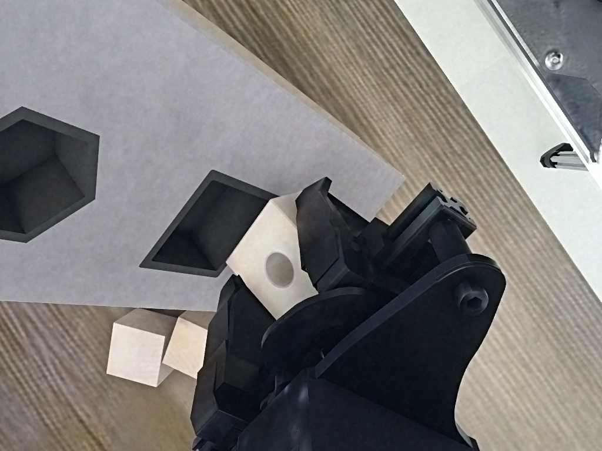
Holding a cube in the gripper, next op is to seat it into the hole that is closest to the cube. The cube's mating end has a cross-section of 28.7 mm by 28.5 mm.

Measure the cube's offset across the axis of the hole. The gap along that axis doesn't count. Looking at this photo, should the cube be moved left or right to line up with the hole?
It should be moved left.
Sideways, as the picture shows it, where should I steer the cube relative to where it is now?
Further left
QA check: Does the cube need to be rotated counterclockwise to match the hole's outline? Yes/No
No
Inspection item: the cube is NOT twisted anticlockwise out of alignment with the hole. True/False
False
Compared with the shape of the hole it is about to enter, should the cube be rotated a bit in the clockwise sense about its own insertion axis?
Yes
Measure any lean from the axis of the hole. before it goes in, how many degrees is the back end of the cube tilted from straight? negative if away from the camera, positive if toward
-12°
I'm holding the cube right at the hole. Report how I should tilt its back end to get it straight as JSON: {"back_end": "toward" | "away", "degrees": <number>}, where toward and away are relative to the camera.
{"back_end": "toward", "degrees": 12}
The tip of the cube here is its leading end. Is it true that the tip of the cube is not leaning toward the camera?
No
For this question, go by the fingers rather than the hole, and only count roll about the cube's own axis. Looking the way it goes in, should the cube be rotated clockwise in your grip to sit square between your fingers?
Yes
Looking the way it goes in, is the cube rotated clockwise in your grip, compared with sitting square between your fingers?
No
